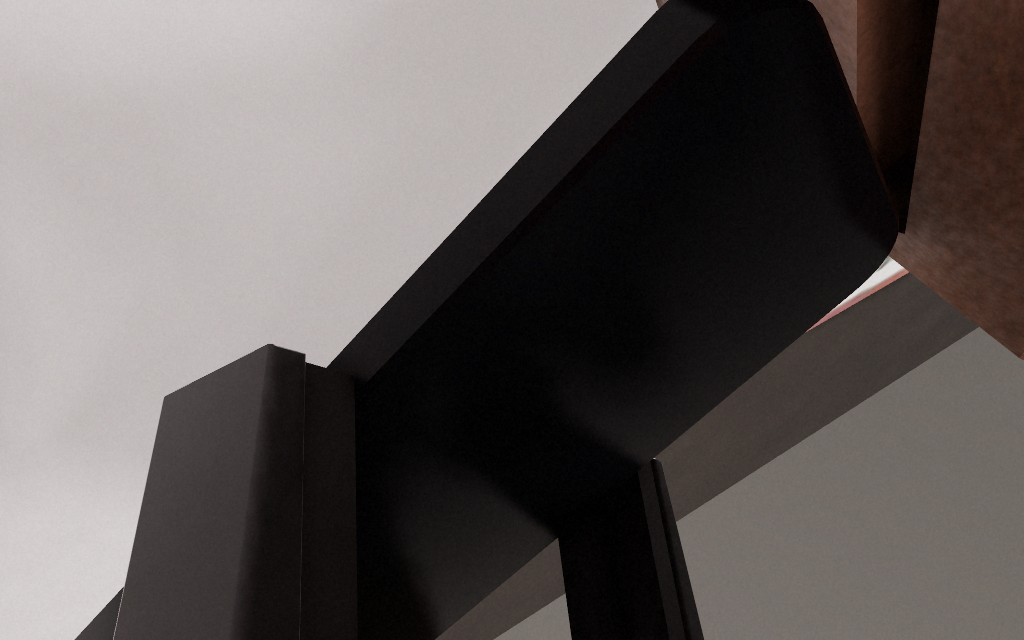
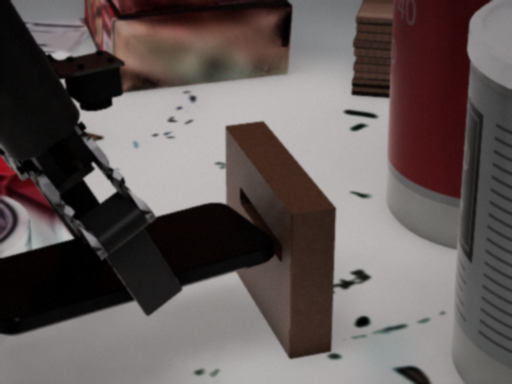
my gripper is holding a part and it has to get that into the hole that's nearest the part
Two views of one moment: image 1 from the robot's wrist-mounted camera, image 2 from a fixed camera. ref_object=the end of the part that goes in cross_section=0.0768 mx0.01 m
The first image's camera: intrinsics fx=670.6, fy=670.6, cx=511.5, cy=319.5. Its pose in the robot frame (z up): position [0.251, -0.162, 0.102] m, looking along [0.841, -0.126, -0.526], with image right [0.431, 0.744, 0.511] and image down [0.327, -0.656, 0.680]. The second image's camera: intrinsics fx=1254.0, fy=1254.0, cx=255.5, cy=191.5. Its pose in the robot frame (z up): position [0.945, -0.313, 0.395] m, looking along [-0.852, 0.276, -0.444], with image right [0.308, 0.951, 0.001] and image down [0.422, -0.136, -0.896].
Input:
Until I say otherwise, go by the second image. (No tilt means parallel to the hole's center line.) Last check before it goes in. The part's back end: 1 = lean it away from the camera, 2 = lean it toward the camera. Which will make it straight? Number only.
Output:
1

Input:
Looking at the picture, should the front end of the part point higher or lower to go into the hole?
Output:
lower

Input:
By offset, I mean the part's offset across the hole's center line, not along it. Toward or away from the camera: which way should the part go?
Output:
Away from the camera

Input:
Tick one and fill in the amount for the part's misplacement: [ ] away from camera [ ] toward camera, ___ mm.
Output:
Toward camera, 1.4 mm

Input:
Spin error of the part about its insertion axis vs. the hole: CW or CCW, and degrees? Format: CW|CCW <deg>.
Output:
CCW 5

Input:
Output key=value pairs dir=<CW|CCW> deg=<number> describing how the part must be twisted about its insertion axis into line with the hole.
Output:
dir=CW deg=5

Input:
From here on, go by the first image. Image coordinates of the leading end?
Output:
(850, 125)

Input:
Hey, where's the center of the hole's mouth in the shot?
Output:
(888, 88)

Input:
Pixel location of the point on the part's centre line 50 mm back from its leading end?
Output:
(595, 357)

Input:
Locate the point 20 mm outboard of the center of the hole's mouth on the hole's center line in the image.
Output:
(773, 187)

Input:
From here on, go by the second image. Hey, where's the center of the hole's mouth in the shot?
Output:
(260, 223)

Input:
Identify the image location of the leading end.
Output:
(251, 227)

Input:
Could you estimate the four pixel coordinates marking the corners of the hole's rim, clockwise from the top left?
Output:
(239, 186), (282, 246), (282, 264), (240, 203)

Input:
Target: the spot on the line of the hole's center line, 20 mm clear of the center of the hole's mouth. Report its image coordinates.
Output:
(226, 228)

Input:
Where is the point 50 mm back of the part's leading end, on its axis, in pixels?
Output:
(170, 249)

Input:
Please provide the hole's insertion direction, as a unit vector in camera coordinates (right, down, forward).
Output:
[0.95, -0.14, 0.28]

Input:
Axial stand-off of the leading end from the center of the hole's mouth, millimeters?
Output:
6.1 mm

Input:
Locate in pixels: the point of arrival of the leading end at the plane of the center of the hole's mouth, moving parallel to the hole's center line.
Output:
(261, 226)

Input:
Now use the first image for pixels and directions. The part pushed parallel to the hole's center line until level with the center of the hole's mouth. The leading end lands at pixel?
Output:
(885, 95)

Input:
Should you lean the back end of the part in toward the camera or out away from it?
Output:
toward
